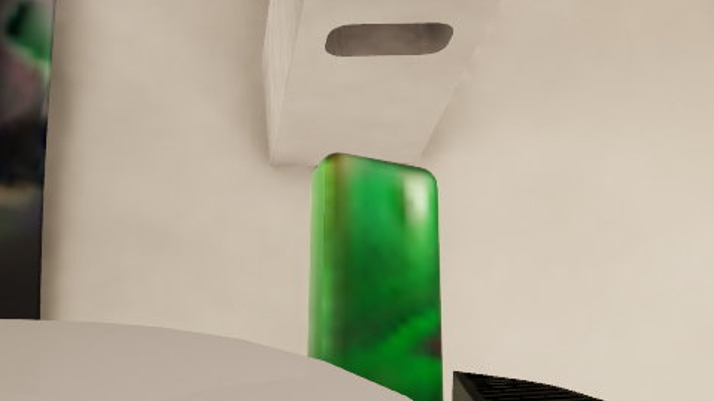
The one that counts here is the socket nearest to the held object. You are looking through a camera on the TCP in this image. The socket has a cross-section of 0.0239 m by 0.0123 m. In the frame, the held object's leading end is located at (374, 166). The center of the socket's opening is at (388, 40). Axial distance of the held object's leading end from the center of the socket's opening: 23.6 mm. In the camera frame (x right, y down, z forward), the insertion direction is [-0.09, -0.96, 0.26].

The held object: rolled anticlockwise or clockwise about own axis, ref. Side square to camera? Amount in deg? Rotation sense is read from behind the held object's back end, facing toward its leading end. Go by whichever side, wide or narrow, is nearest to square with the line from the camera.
Clockwise, 19.3°
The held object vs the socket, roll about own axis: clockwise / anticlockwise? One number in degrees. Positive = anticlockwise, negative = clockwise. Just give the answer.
-10.6
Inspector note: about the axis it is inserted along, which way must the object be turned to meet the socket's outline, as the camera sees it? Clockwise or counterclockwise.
counterclockwise
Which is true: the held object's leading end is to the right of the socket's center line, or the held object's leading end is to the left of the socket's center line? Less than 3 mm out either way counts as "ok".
Left
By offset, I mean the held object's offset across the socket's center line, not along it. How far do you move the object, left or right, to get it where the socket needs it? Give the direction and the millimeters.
5.3 mm right
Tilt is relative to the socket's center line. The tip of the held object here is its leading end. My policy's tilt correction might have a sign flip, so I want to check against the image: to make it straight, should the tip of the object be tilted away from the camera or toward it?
The tip should be tilted toward the camera.
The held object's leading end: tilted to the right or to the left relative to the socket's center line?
Right
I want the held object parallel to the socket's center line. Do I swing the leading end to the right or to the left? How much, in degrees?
Left, 6.1°
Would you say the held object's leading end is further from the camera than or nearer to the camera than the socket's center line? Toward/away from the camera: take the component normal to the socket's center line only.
Further
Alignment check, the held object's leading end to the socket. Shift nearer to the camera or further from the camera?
Nearer
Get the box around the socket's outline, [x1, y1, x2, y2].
[325, 22, 453, 56]
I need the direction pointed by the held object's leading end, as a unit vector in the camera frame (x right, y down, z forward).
[0.03, -0.92, 0.38]
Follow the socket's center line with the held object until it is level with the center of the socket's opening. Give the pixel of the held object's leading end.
(362, 51)
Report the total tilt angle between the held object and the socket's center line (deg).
10.2°
